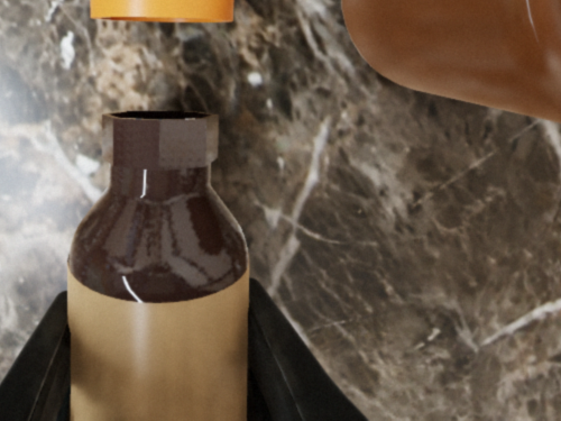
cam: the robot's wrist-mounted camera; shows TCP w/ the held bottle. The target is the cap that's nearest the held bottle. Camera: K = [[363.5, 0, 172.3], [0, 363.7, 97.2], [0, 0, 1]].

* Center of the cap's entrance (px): (162, 19)
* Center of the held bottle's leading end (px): (160, 114)
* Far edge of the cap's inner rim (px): (162, 21)
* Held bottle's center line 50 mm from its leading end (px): (158, 319)
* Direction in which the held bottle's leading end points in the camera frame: [0.01, -1.00, -0.04]
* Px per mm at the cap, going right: 4.2
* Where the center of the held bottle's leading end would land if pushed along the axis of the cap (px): (161, 19)

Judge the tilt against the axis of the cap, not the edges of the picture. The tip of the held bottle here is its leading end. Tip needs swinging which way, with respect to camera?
Toward the camera.

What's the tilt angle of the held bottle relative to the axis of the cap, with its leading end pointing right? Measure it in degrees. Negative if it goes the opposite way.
0
